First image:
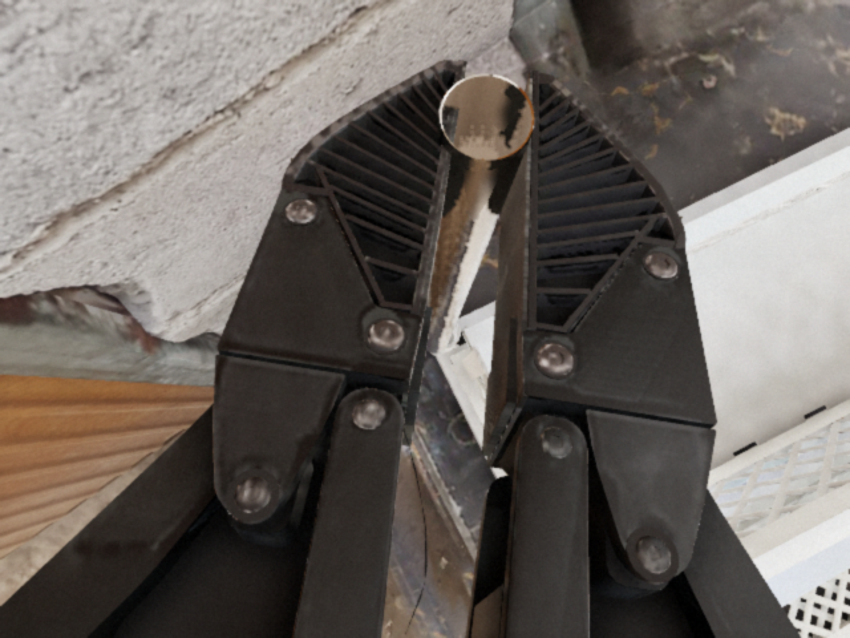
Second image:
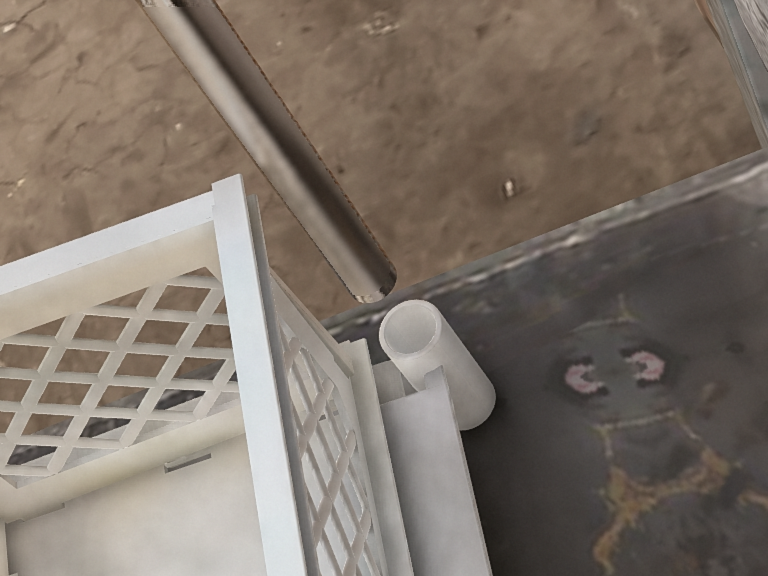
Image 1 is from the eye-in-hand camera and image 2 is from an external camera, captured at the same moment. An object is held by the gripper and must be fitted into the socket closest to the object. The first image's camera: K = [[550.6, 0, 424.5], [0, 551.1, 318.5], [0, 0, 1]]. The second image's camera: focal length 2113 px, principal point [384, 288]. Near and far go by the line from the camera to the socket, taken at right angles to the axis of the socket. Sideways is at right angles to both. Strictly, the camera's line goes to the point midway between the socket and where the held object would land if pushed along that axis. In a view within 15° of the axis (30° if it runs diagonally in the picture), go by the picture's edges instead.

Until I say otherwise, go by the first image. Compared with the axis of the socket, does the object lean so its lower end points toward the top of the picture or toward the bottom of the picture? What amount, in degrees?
Down, 2.1°
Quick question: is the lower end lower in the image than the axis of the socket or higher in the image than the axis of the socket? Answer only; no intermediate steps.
Lower
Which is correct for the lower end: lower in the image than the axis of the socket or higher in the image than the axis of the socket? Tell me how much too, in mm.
Lower, 6.8 mm
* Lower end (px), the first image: [434, 339]
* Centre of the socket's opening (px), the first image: [443, 332]
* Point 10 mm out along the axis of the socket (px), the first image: [444, 330]
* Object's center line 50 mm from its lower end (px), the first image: [438, 323]
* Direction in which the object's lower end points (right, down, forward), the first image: [-0.02, 0.19, 0.98]
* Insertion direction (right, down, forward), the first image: [-0.01, 0.16, 0.99]
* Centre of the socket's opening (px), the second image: [410, 328]
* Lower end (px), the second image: [371, 279]
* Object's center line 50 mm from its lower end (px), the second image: [313, 196]
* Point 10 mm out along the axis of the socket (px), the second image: [398, 313]
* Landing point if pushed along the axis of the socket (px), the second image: [394, 309]
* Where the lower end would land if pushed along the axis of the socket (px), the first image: [433, 343]
